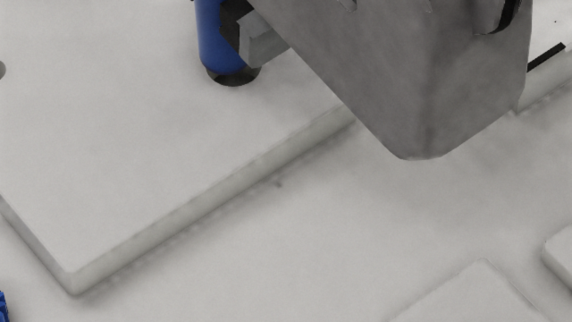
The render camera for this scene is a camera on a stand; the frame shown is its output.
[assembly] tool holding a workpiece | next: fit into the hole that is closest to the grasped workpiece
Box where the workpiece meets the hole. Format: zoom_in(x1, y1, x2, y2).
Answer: zoom_in(180, 0, 340, 160)
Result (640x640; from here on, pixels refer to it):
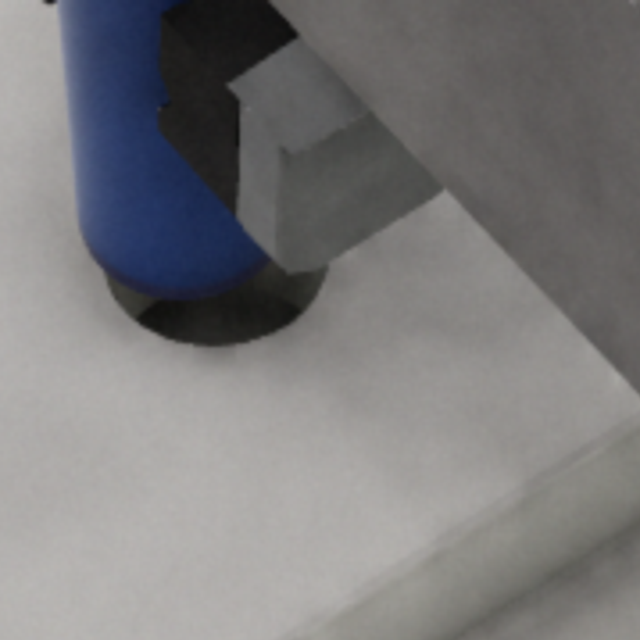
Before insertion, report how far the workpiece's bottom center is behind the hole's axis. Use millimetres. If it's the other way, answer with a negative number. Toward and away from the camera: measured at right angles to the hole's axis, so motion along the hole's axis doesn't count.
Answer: +2.3
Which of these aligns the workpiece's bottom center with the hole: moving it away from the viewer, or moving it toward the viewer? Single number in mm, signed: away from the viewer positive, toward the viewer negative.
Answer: -2.3
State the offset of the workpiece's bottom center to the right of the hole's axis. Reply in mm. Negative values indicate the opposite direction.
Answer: -2.2
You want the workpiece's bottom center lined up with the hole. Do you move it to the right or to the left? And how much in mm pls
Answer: 2.2 mm right
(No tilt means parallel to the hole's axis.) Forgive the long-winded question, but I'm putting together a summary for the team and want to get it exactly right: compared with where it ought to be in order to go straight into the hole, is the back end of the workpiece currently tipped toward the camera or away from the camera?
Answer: Toward
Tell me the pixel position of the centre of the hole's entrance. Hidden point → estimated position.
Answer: (216, 257)
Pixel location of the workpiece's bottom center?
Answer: (184, 211)
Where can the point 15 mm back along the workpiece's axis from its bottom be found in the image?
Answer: (175, 105)
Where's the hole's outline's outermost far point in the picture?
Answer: (211, 170)
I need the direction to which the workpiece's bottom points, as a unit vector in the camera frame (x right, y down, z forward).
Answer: [0.01, 0.47, 0.88]
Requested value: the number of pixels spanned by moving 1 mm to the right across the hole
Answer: 13.2
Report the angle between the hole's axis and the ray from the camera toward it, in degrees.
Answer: 39
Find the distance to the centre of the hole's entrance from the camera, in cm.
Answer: 59.3 cm
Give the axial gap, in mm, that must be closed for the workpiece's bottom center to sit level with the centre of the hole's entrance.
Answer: 2.9 mm
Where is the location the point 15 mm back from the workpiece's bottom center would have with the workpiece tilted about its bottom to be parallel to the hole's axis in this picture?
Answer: (177, 83)
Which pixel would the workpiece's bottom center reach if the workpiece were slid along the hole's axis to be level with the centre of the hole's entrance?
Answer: (185, 235)
